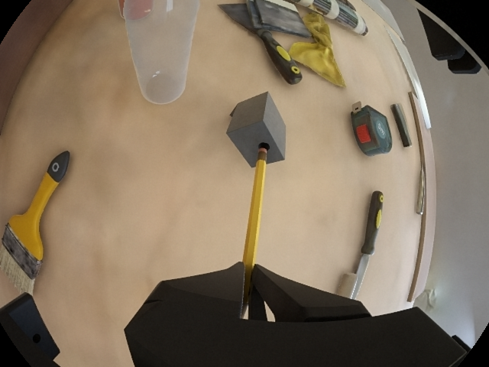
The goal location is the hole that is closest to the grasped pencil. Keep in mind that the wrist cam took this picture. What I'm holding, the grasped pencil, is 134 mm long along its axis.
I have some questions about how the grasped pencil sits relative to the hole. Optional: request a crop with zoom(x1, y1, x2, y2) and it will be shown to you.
zoom(220, 100, 320, 200)
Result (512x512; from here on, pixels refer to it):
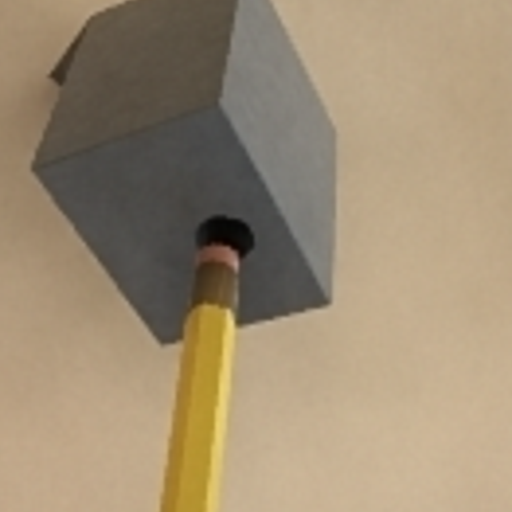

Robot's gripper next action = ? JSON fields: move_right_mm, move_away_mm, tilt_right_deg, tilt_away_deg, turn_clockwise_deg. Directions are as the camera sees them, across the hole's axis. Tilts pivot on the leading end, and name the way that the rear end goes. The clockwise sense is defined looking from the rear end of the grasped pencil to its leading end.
{"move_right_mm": 0.6, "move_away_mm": 1.9, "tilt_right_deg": -2, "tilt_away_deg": -1, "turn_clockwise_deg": 0}

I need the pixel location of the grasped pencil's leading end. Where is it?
(217, 258)

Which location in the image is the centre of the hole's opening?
(224, 239)

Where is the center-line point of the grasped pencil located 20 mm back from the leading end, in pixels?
(207, 348)

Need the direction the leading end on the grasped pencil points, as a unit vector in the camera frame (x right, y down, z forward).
[0.14, -0.80, 0.58]

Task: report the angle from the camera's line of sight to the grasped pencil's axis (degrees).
44

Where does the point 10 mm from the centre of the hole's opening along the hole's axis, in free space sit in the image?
(218, 278)

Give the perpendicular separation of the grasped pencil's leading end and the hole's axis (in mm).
2.0
